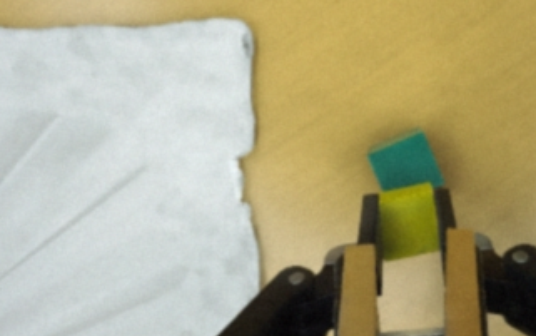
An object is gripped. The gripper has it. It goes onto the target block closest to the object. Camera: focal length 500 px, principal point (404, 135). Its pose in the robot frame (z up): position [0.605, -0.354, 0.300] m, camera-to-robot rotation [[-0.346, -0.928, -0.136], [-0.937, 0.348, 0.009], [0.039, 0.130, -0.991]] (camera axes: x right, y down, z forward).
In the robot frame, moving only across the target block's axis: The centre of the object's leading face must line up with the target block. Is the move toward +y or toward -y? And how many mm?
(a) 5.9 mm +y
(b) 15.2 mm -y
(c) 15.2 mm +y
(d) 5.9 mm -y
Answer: d
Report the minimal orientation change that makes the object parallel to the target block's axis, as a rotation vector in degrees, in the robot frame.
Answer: [2, 1, 0]
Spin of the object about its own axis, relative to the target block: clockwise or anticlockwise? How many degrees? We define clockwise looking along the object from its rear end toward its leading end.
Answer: clockwise, 11°
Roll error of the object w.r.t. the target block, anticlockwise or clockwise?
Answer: clockwise
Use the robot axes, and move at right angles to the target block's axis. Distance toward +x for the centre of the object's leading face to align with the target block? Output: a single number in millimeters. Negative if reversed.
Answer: 15.6
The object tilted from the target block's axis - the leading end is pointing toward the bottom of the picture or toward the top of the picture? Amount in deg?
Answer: up, 1°
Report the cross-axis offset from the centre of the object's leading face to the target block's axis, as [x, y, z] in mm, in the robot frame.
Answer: [15.6, -5.9, 0.0]
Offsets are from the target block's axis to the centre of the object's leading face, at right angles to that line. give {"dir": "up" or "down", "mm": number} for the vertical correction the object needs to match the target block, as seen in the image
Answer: {"dir": "up", "mm": 16.7}
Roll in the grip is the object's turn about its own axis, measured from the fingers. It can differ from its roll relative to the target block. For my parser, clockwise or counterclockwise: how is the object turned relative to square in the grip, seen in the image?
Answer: counterclockwise
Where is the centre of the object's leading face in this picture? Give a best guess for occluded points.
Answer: (407, 215)
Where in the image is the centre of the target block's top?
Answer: (406, 170)
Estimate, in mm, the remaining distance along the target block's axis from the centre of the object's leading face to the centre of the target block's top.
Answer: Hard to tell when looking along the axis: probably 11 to 36 mm. A look from the side would settle it.
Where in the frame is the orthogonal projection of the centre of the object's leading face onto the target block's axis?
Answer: (408, 178)
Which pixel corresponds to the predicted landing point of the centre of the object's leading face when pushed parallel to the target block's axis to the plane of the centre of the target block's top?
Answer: (406, 204)
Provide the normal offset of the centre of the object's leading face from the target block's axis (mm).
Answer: 16.7 mm
